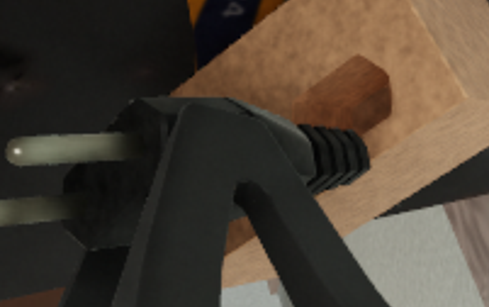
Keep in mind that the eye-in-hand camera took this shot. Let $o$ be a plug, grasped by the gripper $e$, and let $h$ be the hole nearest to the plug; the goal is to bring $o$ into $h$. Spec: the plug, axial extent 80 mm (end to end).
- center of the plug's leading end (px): [350, 157]
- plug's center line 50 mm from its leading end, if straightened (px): [199, 156]
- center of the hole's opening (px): [339, 108]

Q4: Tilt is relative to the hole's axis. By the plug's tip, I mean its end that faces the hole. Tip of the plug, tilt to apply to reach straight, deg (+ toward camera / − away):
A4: -12°
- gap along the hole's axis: 2 mm
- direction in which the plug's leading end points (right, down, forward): [0.72, 0.05, 0.69]

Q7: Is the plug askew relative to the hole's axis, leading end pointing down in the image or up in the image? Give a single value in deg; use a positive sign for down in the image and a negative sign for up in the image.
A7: -4

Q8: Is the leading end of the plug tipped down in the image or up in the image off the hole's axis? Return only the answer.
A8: up

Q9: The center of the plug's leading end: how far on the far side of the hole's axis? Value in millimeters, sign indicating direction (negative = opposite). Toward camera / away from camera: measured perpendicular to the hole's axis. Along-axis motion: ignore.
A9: -4

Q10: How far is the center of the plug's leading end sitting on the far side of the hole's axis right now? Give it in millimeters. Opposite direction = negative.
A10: -4
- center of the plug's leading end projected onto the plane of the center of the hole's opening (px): [354, 157]
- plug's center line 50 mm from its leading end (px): [152, 172]
